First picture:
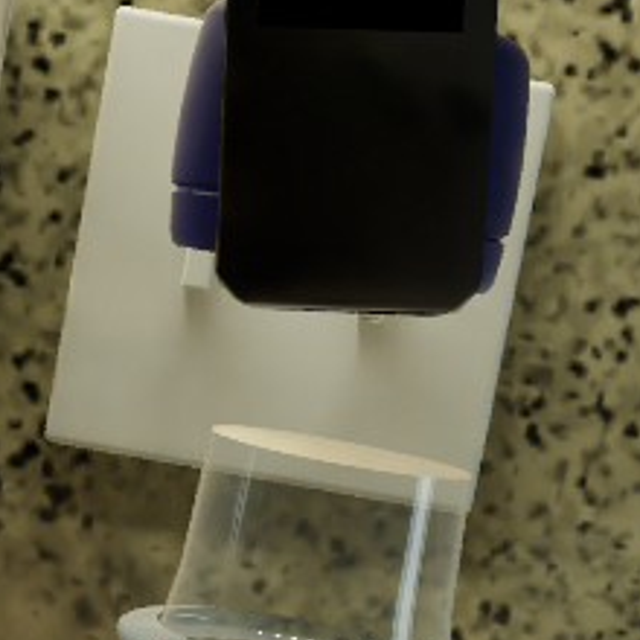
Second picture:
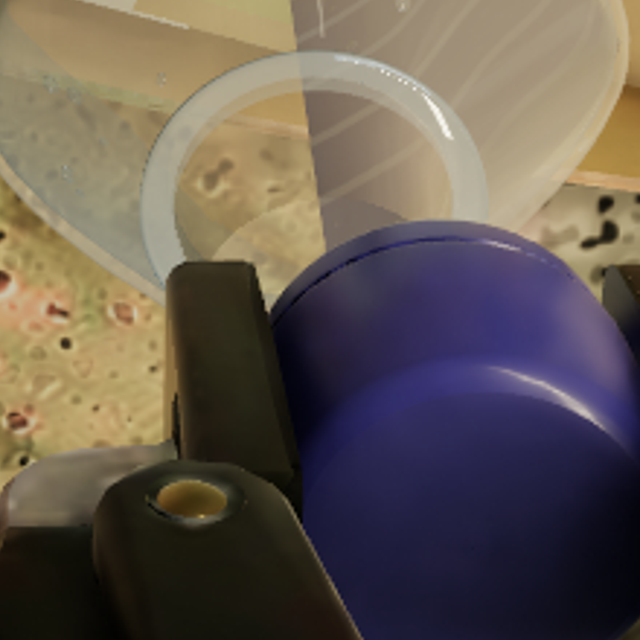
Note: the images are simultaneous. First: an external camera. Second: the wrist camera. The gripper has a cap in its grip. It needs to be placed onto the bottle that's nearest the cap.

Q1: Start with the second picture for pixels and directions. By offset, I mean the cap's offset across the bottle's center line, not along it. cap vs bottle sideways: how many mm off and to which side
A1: 7.5 mm, right

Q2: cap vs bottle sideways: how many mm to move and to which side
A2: 7.5 mm, left

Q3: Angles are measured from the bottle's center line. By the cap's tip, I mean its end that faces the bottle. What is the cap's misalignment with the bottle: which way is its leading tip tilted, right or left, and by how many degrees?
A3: Left, 1.7 degrees

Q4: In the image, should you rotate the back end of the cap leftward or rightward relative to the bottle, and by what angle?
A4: Leftward, 1.7°

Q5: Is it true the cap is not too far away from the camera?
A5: Yes
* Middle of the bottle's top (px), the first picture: (341,451)
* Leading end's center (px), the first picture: (329,269)
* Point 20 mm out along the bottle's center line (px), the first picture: (385,221)
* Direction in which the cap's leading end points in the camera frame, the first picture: [-0.16, 0.98, 0.15]
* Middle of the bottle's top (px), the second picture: (327,314)
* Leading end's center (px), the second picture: (429,375)
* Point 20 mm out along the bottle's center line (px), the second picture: (346,452)
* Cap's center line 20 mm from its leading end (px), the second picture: (471,530)
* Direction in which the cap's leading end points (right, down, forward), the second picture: [0.02, -0.35, 0.94]
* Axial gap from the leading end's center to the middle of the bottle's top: 15.0 mm
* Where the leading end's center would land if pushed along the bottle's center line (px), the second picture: (408,277)
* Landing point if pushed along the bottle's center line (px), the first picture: (298,436)
